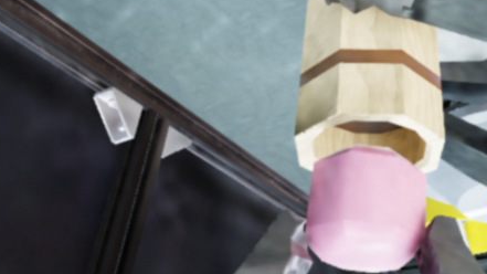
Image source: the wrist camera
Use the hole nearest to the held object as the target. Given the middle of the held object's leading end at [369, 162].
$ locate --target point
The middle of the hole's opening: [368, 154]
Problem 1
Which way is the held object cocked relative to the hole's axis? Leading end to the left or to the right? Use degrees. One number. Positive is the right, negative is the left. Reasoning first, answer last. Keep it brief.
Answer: Leading end at [369, 162]
20 mm back along its center line: [363, 239]
If it were straight, that would be at [368, 238]
The difference has a component of 5.2 px to the left
At about 4.32 px/mm, that's 5.2 / 4.32 = 1.2 mm
Its rear end leans asin(1.2 / 20) = 3° that way, so its leading end points to the right
Final answer: 3

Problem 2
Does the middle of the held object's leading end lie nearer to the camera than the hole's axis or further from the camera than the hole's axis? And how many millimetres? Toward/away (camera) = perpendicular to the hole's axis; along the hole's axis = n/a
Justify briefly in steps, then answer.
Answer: Leading end at [369, 162], hole at [368, 154]
Gap along the axis ≈ 12.7 mm
Pushed straight in, it lands at [369, 119]
Its miss has a component of 34.2 px nearer to the camera
Scale that way ≈ 1.86 px/mm
Offset = 34.2 / 1.86 = 18.4 mm
Final answer: 18.4 mm nearer

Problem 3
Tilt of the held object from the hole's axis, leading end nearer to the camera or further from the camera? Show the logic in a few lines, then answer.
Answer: If it were straight, the held object would be seen about 61° from end-on
It's seen about 64° from end-on
Its rear end leans 64 - 61 = 3° further from the camera, so its leading end points nearer to the camera
Final answer: Nearer
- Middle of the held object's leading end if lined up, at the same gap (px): [367, 193]
